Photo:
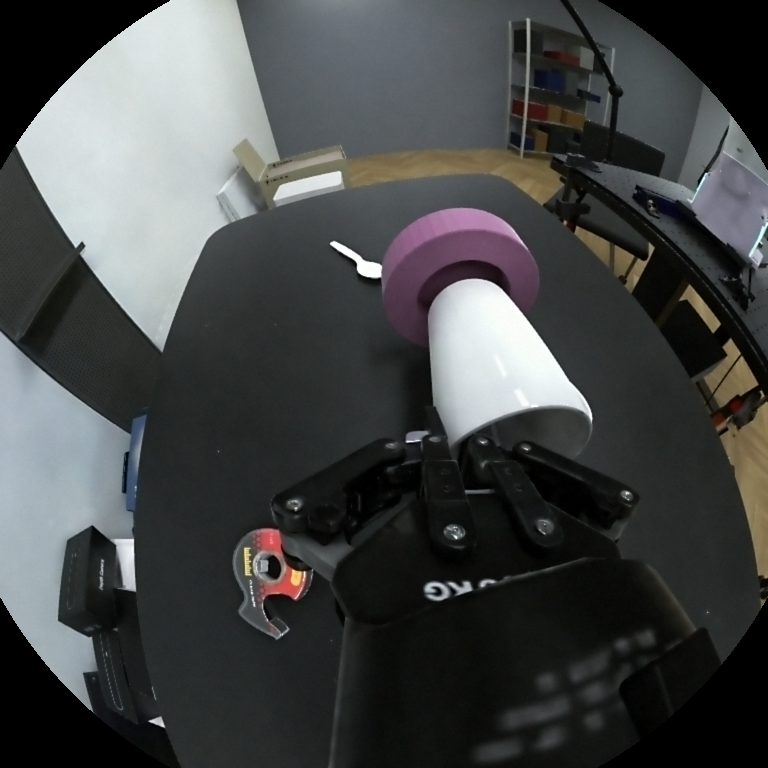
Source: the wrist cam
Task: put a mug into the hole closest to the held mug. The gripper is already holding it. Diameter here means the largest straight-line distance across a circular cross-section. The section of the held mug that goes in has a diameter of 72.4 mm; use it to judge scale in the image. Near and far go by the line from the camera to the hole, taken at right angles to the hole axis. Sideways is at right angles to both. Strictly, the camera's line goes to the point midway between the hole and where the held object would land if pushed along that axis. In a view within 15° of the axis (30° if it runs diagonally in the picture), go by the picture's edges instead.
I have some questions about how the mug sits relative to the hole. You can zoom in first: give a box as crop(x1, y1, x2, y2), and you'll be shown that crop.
crop(350, 220, 630, 500)
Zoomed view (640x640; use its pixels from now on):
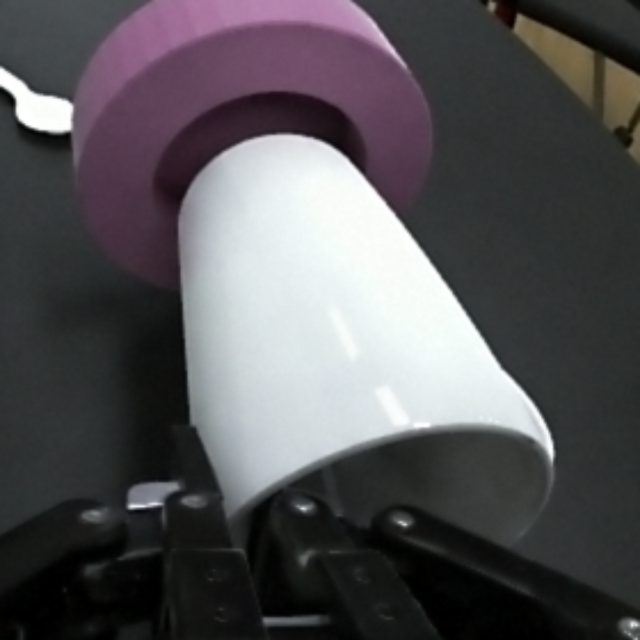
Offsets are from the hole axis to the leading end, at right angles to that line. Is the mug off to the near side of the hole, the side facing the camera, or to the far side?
far
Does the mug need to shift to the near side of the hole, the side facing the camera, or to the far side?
near
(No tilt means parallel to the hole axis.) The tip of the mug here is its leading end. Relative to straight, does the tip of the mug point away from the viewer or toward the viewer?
away
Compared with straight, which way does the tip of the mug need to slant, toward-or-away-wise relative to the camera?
Toward the camera
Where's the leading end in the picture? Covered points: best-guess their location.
[274, 219]
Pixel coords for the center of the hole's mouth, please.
[262, 182]
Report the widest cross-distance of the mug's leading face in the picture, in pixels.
190
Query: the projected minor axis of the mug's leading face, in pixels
158
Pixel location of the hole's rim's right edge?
[366, 148]
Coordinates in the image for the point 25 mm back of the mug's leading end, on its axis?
[291, 262]
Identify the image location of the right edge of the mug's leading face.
[364, 188]
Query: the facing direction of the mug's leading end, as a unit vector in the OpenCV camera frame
[-0.01, -0.72, 0.69]
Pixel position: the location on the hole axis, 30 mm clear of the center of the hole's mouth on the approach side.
[284, 245]
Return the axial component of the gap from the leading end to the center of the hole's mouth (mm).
9.0
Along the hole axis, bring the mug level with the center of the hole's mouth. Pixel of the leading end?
[267, 201]
